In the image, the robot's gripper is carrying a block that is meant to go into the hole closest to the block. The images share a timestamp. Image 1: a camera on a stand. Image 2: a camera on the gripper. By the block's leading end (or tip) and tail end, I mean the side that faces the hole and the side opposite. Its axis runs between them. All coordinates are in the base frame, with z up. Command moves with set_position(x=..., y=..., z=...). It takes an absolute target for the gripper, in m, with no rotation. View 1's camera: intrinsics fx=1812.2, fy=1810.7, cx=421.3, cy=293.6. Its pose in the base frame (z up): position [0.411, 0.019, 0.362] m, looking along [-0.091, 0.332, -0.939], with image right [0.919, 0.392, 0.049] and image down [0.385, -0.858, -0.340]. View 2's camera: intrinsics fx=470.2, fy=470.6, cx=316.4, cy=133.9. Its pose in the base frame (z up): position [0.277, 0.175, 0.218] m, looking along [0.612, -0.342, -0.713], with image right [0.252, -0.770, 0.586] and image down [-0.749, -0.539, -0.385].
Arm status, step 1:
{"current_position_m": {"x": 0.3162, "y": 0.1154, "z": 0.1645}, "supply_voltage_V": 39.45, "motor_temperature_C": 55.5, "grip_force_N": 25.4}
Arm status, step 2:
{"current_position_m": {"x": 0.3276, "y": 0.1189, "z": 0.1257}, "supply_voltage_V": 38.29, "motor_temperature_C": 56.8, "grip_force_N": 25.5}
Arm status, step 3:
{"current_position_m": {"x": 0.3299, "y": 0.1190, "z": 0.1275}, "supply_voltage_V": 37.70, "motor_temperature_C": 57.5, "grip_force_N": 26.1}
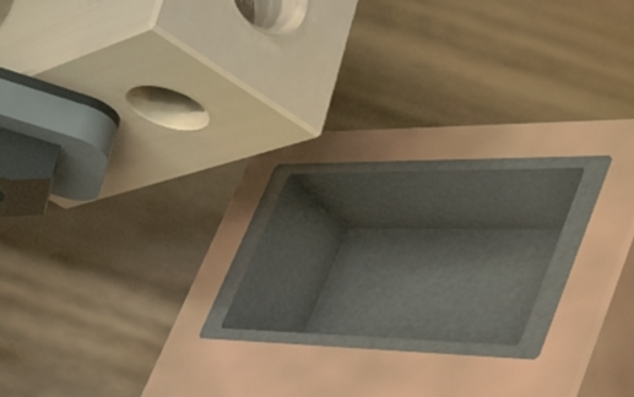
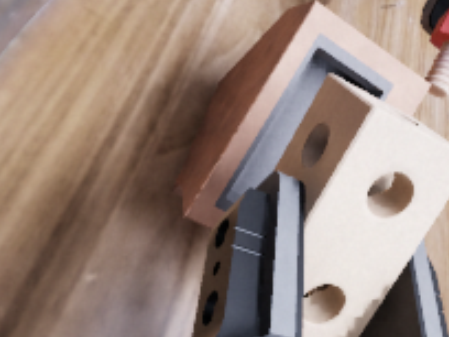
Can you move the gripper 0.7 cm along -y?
set_position(x=0.3299, y=0.1120, z=0.1275)

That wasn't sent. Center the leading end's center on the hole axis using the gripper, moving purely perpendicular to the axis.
set_position(x=0.3368, y=0.1155, z=0.1332)

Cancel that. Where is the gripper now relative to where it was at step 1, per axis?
{"x": 0.0137, "y": 0.0036, "z": -0.0370}

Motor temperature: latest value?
57.5 C

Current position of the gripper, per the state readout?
{"x": 0.3299, "y": 0.1190, "z": 0.1275}
